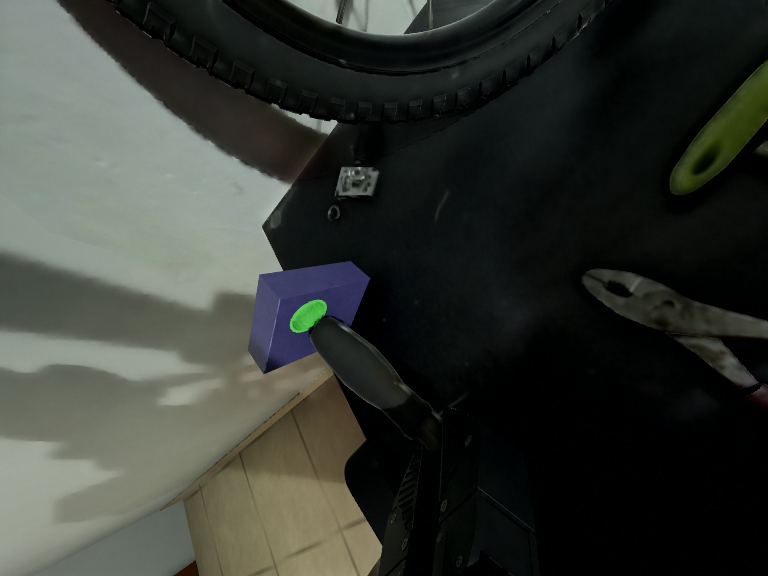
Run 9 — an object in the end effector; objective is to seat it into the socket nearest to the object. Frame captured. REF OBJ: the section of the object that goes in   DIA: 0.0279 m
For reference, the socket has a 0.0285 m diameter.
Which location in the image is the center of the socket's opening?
[309, 316]

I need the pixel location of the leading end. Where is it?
[319, 326]

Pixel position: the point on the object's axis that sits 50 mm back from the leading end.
[361, 368]

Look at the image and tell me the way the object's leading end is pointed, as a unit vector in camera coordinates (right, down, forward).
[-0.71, -0.55, 0.44]

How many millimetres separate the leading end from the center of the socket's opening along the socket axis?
6.9 mm

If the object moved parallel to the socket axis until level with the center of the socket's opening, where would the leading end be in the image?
[314, 320]

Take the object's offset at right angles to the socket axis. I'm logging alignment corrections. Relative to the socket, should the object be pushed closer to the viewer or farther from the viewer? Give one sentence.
It should be pushed closer to the viewer.

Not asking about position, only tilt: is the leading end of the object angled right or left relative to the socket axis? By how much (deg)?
left, 3°

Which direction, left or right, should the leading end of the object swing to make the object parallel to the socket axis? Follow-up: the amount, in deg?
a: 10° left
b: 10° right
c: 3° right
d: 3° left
c

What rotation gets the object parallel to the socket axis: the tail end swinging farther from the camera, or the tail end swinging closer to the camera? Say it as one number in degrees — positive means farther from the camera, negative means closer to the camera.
0
